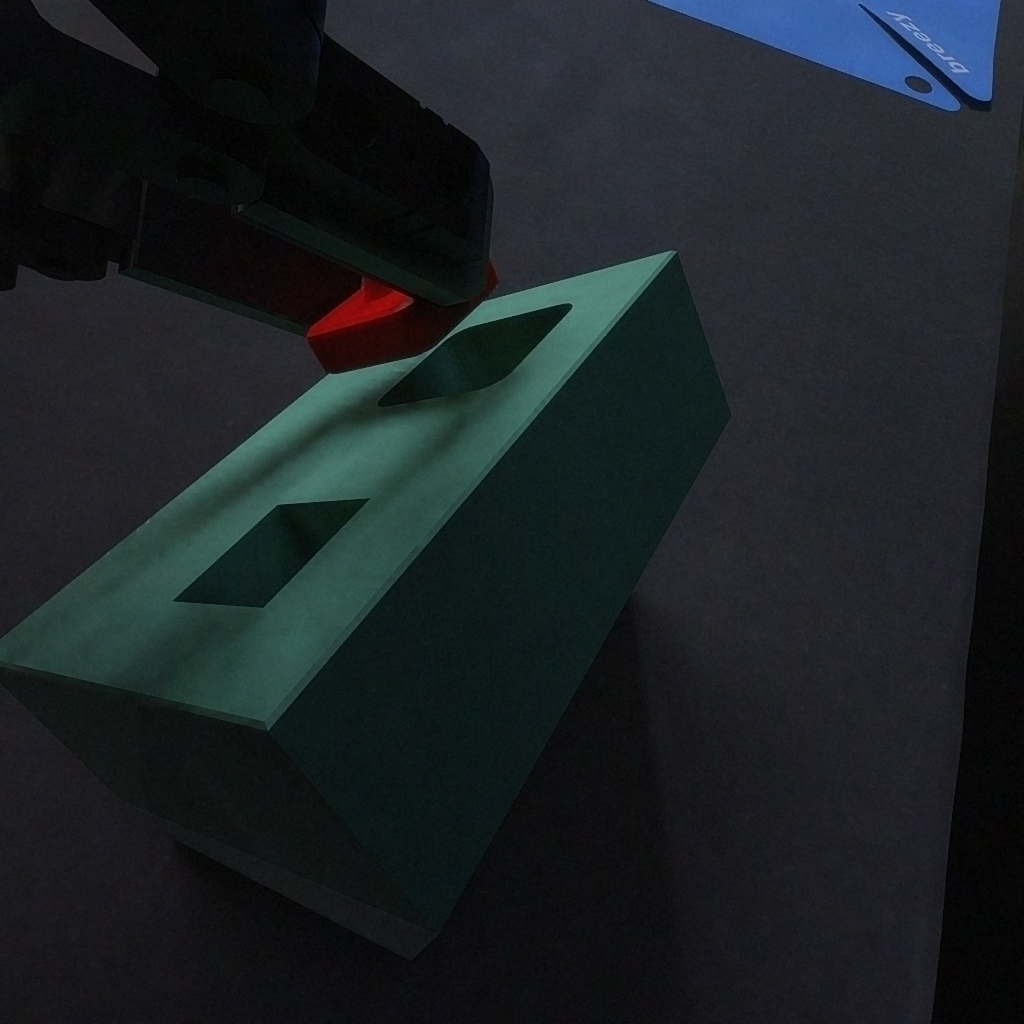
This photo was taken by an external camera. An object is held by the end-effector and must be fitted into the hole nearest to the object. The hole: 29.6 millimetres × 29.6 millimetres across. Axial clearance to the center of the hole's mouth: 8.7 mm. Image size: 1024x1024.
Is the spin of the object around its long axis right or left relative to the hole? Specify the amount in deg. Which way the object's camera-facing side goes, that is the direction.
0°
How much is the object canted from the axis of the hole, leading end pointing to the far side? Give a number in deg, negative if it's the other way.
1
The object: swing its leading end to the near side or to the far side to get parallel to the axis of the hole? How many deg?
Near side, 1°
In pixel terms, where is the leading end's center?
(414, 330)
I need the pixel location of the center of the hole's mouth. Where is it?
(474, 354)
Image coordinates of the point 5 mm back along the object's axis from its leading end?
(400, 303)
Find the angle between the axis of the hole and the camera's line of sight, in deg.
74°
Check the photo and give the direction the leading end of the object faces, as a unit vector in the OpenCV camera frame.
[0.41, 0.78, 0.47]
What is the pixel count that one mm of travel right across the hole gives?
5.8
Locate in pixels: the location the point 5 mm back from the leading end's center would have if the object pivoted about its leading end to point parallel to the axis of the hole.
(400, 302)
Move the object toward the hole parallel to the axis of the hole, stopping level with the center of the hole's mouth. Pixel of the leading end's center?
(438, 375)
